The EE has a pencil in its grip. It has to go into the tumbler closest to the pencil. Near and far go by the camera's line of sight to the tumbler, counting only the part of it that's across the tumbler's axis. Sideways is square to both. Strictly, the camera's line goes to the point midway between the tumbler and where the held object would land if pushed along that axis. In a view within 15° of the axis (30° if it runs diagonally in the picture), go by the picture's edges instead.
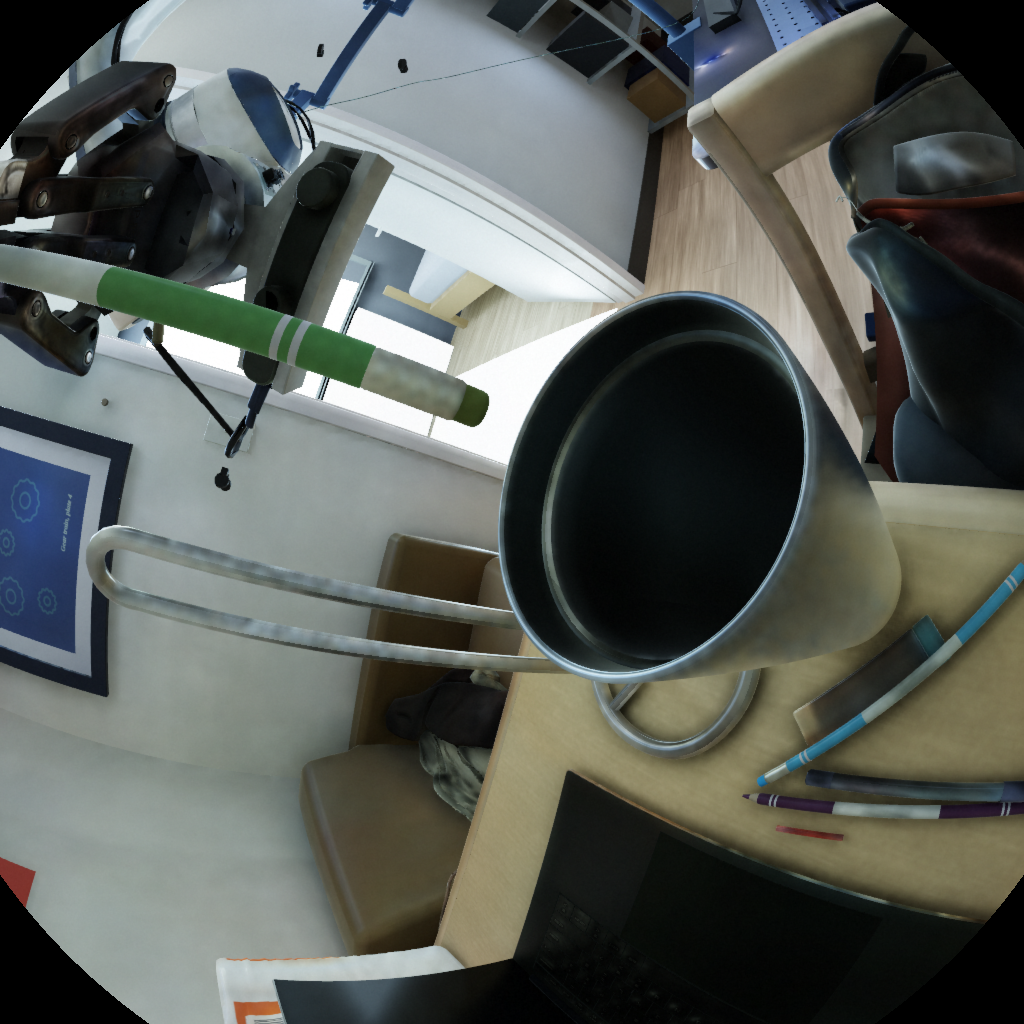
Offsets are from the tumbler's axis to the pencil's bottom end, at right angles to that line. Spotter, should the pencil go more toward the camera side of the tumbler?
Yes
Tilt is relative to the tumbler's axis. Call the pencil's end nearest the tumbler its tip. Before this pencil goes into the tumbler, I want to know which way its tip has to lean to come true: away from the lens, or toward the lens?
Away from the lens
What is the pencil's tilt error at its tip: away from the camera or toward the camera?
The tip is off by 9.1° toward the camera.
